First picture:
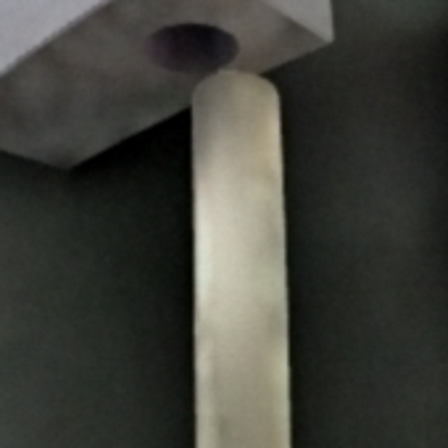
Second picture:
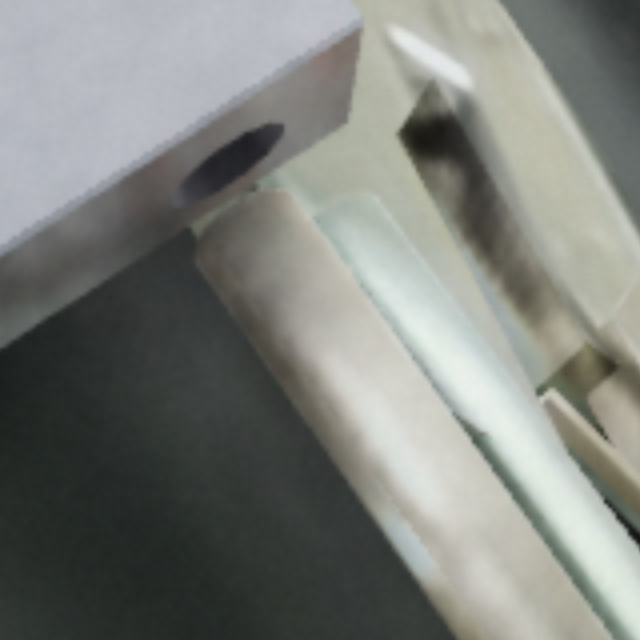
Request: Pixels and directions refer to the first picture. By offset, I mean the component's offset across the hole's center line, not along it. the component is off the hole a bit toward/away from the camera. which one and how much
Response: away, 6 mm
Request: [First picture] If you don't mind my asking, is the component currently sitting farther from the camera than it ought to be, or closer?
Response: farther
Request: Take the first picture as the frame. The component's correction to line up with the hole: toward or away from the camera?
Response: Toward
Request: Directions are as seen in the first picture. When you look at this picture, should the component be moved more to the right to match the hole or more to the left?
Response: left
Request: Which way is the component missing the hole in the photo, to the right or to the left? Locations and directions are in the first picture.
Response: It's missing it to the right.
